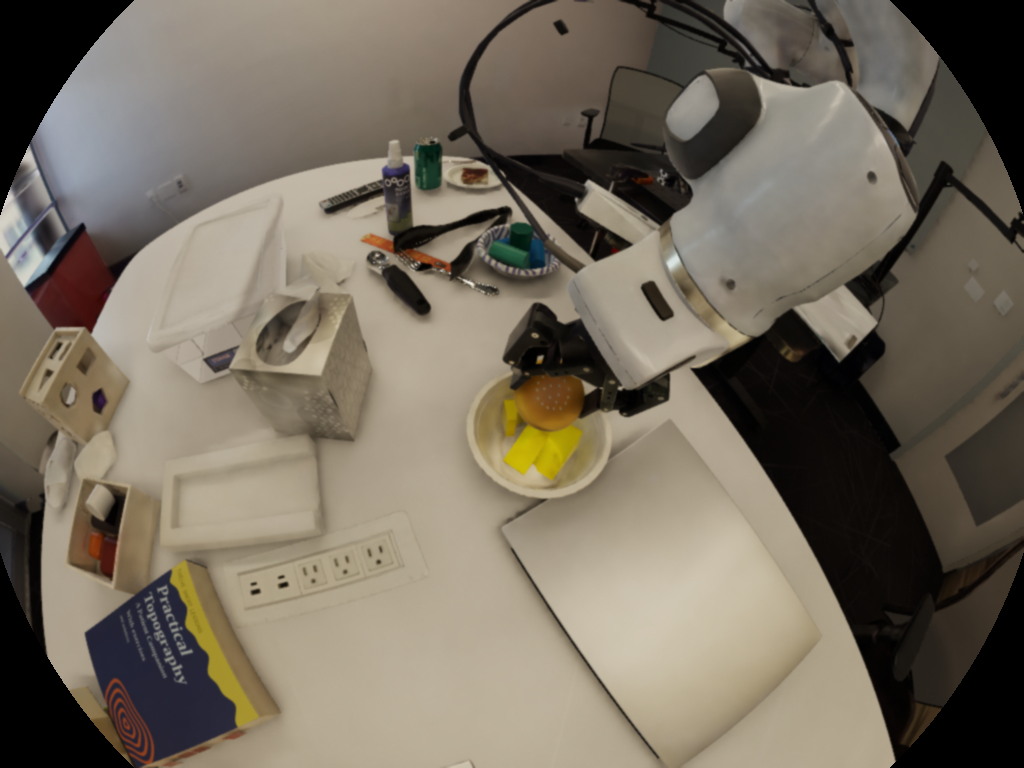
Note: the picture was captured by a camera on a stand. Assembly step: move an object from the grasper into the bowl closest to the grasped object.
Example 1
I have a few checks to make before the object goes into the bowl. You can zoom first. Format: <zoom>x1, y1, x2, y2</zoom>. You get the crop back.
<zoom>390, 290, 650, 550</zoom>
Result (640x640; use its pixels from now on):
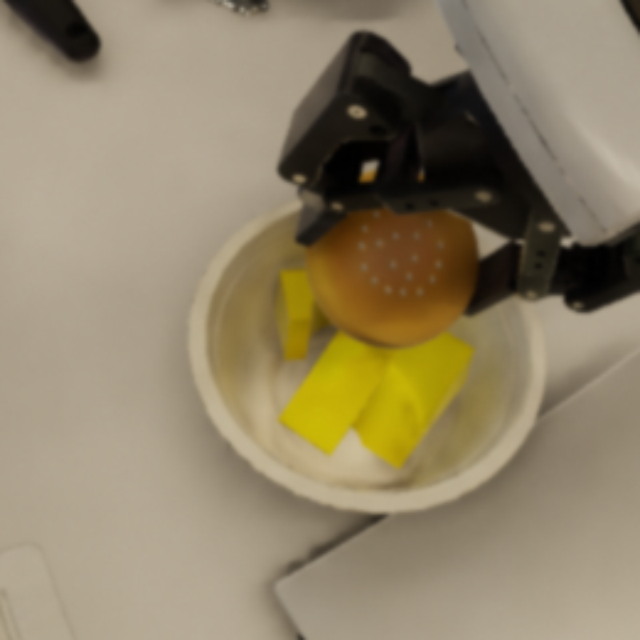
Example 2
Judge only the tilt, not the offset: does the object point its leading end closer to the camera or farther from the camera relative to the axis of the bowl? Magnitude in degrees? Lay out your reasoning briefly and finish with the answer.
Leading end at (390, 259)
20 mm back along its center line: (406, 252)
If it were straight, that would be at (400, 231)
The difference has a component of 15.2 px closer to the camera
At about 2.05 px/mm, that's 15.2 / 2.05 = 7.4 mm
Its tail end leans asin(7.4 / 20) = 22° that way, so its leading end points farther from the camera
=> 22 degrees farther
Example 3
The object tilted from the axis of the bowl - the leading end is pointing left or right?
left
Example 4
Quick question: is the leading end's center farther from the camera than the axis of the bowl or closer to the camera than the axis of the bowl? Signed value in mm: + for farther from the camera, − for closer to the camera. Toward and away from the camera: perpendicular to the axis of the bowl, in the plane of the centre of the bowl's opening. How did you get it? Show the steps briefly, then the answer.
Leading end at (390, 259), bowl at (371, 335)
Gap along the axis ≈ 27.3 mm
Pushed straight in, it lands at (379, 293)
Its miss has a component of 42.2 px farther from the camera
Scale that way ≈ 1.99 px/mm
Offset = 42.2 / 1.99 = 21.2 mm
=> +21.2
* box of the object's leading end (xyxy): [304, 171, 472, 348]
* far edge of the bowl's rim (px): (414, 212)
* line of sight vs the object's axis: 19 degrees
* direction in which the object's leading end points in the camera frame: [-0.21, 0.15, 0.97]
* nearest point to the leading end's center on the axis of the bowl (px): (383, 302)
